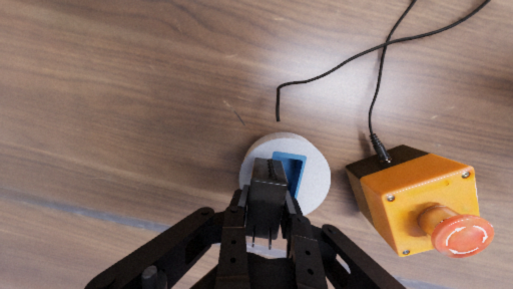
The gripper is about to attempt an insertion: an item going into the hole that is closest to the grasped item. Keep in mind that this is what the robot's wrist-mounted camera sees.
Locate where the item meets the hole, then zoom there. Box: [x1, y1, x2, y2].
[190, 130, 330, 270]
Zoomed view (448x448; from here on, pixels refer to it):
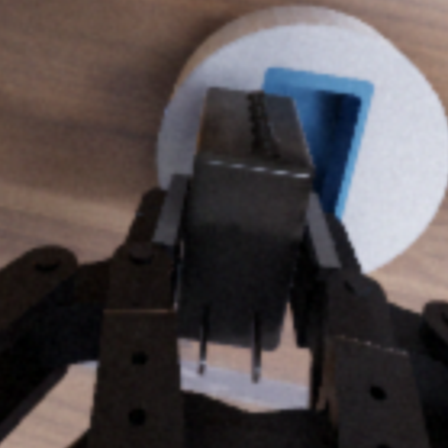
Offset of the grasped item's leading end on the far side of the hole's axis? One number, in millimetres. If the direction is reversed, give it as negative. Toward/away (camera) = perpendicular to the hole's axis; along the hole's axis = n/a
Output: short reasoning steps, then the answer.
Leading end at x=239, y=166, hole at x=301, y=166
Gap along the axis ≈ 4.5 mm
Pushed straight in, it lands at x=239, y=159
Its miss has a component of 12.5 px towards the camera
Scale that way ≈ 2.58 px/mm
Offset = 12.5 / 2.58 = 4.8 mm
Answer: -4.8
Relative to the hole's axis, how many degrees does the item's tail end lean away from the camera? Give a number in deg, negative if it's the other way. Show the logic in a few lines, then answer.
Leading end at x=239, y=166
50 mm back along its center line: x=239, y=275
If it were straight, that would be at x=237, y=273
The difference has a component of 2.2 px away from the camera
At about 3.47 px/mm, that's 2.2 / 3.47 = 0.6 mm
Its tail end leans asin(0.6 / 50) = 1° that way, so its leading end points towards the camera
Answer: 1
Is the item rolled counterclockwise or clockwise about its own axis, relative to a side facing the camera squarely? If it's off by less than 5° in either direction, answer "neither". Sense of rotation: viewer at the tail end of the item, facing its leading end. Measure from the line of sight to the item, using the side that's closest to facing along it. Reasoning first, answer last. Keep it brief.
Across its leading end, its midline runs from x=197, y=160 to x=281, y=171
Square to the camera, that would run from x=197, y=165 to x=281, y=166
So it's rolled about 8° clockwise
Answer: Clockwise
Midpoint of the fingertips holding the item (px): x=239, y=222
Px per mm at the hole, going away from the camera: 2.6
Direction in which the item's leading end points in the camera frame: [0.05, -0.29, 0.96]
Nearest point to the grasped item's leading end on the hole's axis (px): x=302, y=173
